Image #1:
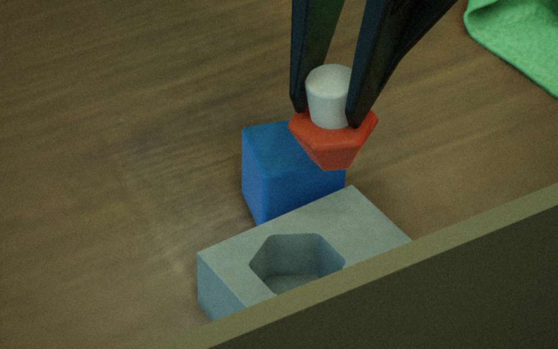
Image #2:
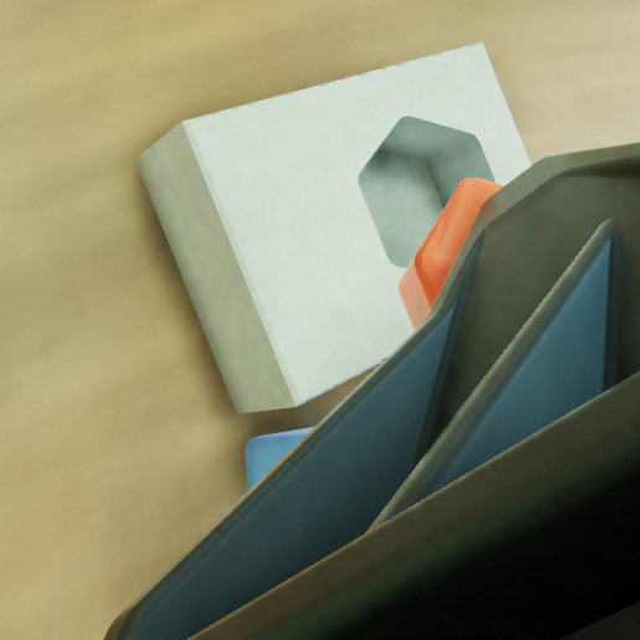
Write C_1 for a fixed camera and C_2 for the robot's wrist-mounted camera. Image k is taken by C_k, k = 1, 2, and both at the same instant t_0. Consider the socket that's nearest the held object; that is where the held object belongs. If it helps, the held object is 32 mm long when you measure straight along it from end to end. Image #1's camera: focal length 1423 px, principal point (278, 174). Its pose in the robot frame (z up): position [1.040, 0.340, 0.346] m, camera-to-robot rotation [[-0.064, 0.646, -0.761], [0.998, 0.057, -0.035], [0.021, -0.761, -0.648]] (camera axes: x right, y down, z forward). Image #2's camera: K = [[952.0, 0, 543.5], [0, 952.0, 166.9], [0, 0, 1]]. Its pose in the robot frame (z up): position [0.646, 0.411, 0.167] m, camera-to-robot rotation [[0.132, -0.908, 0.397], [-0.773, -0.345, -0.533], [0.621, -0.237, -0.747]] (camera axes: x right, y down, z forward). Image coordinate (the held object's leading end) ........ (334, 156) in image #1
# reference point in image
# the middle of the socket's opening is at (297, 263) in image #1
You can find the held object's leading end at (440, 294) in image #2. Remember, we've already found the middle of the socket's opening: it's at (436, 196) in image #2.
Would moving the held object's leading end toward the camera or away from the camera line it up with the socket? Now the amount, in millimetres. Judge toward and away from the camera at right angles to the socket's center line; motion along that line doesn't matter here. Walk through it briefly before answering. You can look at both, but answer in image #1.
Image #1: leading end at (334, 156), socket at (297, 263)
Image #2: leading end at (440, 294), socket at (436, 196)
Let g be the gap along the axis, d the offset away from image #1's camera, and s the offset to the right in image #1
s ≈ 10.2 mm
In image #1 it looks 35.0 mm out along the axis: 0.72 g + 0.69 d - 0.01 s = 35.0
In image #2 it looks -4.7 mm out along the axis: 0.57 g - 0.5 d - 0.65 s = -4.7
Solving: g = 25.1 mm, d = 24.7 mm
Answer: toward, 24.7 mm
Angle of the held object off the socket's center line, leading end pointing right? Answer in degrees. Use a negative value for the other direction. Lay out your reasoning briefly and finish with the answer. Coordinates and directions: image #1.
Leading end at (334, 156)
30 mm back along its center line: (332, 84)
If it were straight, that would be at (338, 83)
The difference has a component of 6.4 px left
At about 3.21 px/mm, that's 6.4 / 3.21 = 2.0 mm
Its rear end leans asin(2.0 / 30) = 4° that way, so its leading end points right
Answer: +4
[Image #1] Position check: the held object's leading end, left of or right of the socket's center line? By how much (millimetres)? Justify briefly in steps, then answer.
Leading end at (334, 156), socket at (297, 263)
Gap along the axis ≈ 24.9 mm
Pushed straight in, it lands at (330, 213)
Its miss has a component of 30.9 px right
Scale that way ≈ 3.02 px/mm
Offset = 30.9 / 3.02 = 10.2 mm
Answer: right, 10.2 mm
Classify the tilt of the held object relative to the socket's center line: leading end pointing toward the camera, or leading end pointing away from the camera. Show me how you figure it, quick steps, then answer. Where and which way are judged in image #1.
If it were straight, the held object would be seen about 50° from end-on
It's seen about 49° from end-on
Its rear end leans 50 - 49 = 1° toward the camera, so its leading end points away from the camera
Answer: away
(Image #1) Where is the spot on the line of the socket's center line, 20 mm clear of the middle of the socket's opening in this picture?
(299, 217)
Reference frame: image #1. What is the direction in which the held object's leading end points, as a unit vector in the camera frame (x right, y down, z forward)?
[0.05, 0.74, 0.67]
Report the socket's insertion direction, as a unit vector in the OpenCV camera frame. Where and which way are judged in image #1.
[-0.02, 0.76, 0.65]
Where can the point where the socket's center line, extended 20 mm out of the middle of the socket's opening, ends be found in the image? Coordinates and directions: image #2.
(501, 170)
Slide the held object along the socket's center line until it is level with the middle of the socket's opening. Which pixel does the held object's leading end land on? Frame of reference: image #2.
(359, 315)
